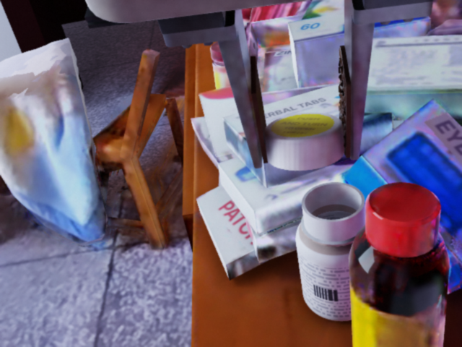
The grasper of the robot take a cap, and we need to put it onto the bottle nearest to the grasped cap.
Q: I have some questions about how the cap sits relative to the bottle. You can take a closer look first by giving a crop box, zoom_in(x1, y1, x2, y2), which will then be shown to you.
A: zoom_in(190, 90, 370, 270)
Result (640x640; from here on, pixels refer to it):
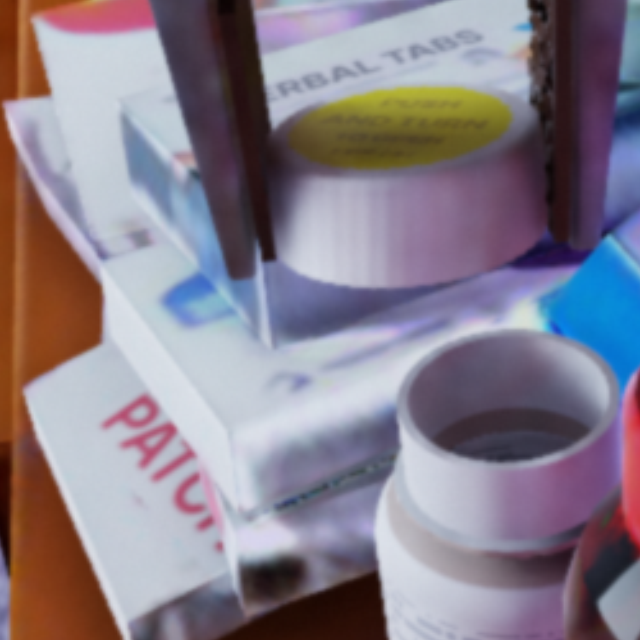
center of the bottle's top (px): (507, 396)
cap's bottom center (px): (409, 228)
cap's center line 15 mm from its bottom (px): (399, 125)
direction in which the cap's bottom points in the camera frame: [0.14, 0.90, 0.42]
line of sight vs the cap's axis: 66.4°
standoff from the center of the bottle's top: 25.4 mm
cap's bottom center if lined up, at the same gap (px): (495, 248)
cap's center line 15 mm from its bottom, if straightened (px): (399, 135)
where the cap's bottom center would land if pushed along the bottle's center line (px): (425, 373)
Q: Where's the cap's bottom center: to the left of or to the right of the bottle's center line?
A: left
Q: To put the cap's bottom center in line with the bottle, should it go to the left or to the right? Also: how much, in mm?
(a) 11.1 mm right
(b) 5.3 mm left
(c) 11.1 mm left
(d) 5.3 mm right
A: a
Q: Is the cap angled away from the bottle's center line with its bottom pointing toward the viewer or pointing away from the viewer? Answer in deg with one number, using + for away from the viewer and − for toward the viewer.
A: -10.8
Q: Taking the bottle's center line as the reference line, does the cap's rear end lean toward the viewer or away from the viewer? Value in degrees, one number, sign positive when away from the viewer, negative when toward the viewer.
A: +10.8
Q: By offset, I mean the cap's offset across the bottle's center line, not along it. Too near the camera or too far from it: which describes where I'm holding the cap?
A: Too far from it.
